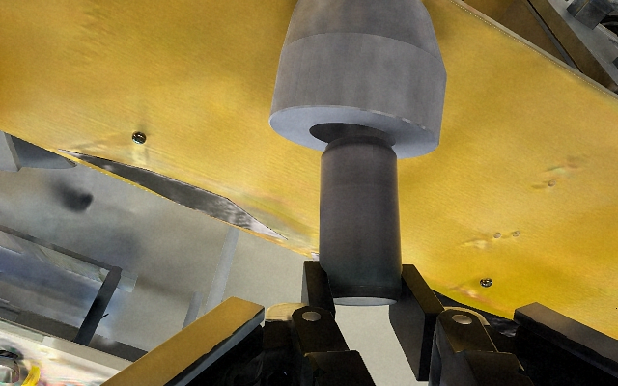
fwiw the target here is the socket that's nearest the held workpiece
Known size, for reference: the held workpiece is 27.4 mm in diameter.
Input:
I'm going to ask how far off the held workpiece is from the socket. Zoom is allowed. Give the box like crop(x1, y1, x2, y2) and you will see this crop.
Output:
crop(180, 50, 460, 330)
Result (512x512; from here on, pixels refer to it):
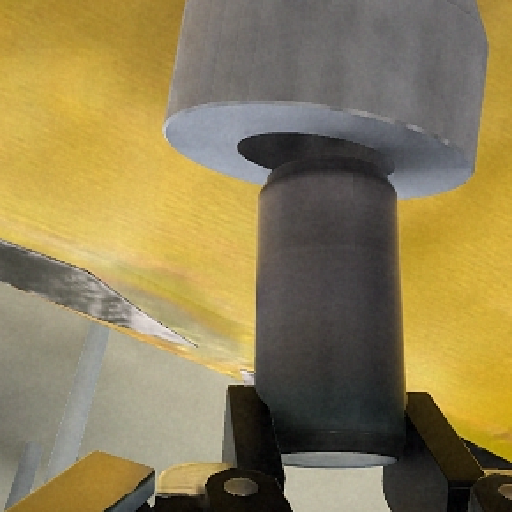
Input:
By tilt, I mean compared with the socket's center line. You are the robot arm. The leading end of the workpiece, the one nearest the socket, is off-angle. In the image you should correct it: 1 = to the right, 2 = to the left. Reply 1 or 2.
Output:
1
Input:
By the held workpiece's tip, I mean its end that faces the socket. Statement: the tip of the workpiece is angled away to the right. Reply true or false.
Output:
false
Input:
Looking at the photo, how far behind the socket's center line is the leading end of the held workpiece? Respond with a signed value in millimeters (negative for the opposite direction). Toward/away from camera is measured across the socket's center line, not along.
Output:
-2.4
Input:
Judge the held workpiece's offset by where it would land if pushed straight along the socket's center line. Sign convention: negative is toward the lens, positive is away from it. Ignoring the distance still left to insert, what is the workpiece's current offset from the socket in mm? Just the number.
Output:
-2.4
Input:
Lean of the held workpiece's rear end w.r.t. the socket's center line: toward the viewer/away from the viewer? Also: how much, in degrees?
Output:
toward, 10 deg
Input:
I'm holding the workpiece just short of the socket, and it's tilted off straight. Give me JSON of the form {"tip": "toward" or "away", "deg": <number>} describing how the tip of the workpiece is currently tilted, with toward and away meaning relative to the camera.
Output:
{"tip": "away", "deg": 10}
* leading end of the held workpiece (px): (326, 182)
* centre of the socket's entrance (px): (315, 159)
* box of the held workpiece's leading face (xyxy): [263, 153, 389, 206]
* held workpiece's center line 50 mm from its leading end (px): (330, 437)
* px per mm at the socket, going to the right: 5.0
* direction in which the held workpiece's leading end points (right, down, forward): [0.02, -0.94, 0.33]
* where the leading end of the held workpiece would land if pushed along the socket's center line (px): (329, 157)
